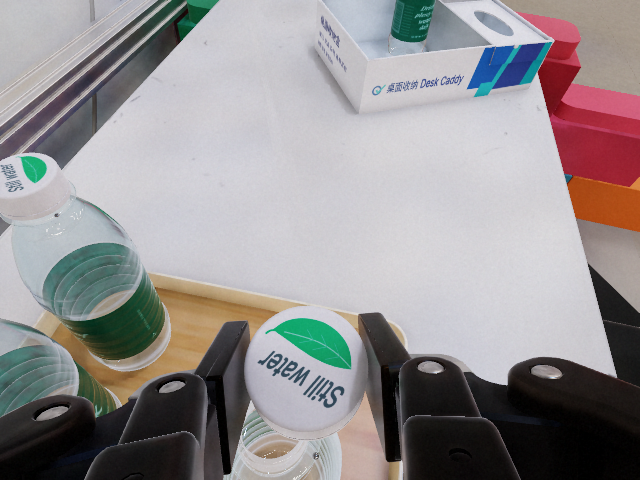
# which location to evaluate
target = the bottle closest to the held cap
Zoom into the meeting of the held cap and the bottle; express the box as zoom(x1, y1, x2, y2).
zoom(170, 250, 400, 480)
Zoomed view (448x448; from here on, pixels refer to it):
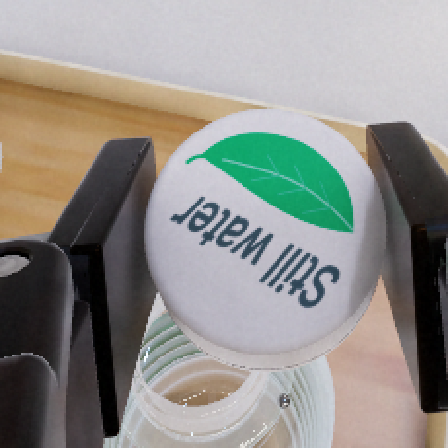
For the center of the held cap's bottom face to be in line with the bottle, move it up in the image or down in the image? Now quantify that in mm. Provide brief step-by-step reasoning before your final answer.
Leading end at (268, 247), bottle at (197, 332)
Gap along the axis ≈ 25.2 mm
Pushed straight on, it lands at (261, 298)
Its miss has a component of 35.9 px up in the image
Scale that way ≈ 6.22 px/mm
Offset = 35.9 / 6.22 = 5.8 mm
So: Down, 5.8 mm
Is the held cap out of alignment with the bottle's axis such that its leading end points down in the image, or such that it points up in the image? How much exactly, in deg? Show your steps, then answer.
Leading end at (268, 247)
10 mm back along its center line: (266, 230)
If it were straight, that would be at (271, 222)
The difference has a component of 7.4 px down in the image
At about 7.22 px/mm, that's 7.4 / 7.22 = 1.0 mm
Its top leans asin(1.0 / 10) = 6° that way, so its leading end points up in the image
So: Up, 6°
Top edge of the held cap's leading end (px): (269, 140)
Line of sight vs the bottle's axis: 14°
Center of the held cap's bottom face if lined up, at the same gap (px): (192, 286)
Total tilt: 7°
